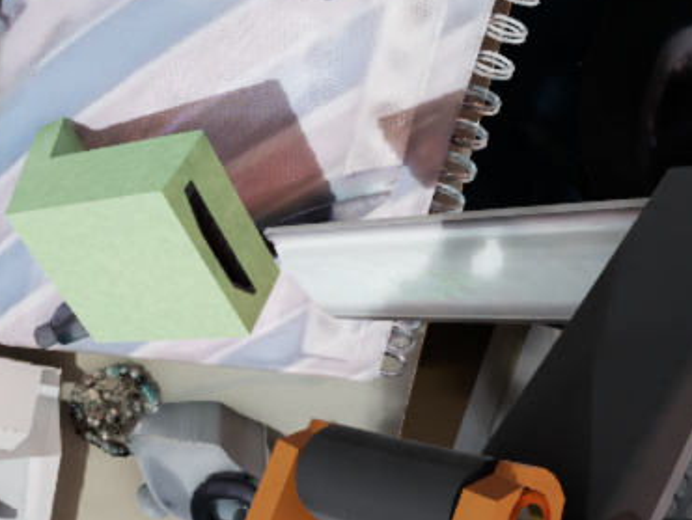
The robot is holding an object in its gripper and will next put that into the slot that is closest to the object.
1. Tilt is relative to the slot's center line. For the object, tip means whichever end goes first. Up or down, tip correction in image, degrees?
Down 2°
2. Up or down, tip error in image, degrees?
Up 2°
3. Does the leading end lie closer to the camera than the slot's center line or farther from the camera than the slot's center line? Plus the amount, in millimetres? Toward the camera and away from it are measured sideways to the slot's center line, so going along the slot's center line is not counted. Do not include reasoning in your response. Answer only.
7 mm closer
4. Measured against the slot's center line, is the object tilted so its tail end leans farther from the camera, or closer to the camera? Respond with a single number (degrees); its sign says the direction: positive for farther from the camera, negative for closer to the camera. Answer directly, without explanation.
-20
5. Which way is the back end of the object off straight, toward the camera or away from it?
Toward the camera, by 20°.
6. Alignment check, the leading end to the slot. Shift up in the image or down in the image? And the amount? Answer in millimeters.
10 mm up
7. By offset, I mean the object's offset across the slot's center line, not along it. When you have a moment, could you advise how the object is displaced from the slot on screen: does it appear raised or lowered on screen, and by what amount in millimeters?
Lowered, 10 mm
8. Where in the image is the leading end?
[300, 278]
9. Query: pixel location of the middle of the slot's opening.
[219, 246]
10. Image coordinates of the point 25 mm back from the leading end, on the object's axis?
[370, 276]
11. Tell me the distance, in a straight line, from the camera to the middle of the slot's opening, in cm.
24.7 cm
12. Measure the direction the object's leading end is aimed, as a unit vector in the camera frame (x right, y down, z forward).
[-0.80, 0.04, 0.59]
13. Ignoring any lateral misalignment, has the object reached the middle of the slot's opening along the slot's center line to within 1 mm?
No
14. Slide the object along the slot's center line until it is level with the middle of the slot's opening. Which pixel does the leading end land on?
[206, 285]
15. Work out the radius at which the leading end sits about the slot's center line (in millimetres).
12
